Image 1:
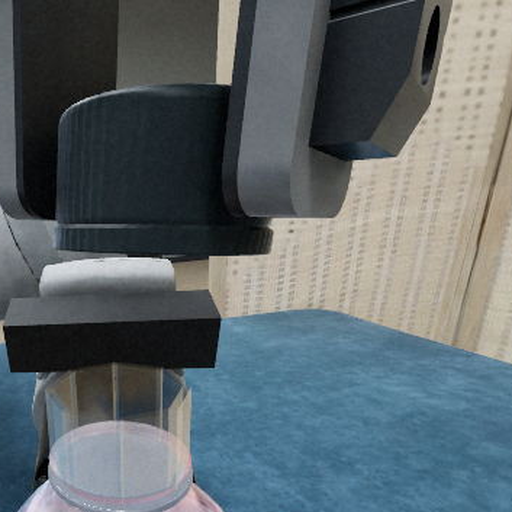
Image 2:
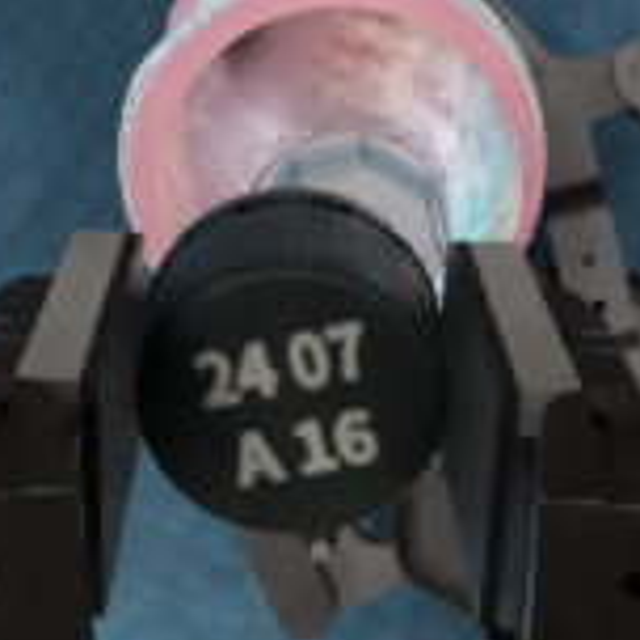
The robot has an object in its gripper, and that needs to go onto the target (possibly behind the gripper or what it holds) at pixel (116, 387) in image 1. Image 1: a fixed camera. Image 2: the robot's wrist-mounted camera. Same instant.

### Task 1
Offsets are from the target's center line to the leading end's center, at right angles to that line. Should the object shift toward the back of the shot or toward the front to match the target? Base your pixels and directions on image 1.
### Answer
Toward the back

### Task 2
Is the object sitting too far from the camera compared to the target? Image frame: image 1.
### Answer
No

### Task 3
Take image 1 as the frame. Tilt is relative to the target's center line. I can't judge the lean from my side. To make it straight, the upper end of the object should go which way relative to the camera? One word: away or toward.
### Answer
toward

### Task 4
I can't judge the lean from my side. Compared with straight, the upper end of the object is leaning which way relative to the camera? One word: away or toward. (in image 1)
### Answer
away

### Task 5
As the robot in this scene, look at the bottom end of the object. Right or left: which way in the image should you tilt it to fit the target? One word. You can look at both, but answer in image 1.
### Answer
right

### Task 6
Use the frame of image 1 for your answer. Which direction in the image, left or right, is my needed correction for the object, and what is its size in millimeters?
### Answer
Left, 7 mm

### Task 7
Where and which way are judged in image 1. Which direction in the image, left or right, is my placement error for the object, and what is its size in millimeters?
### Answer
Right, 7 mm
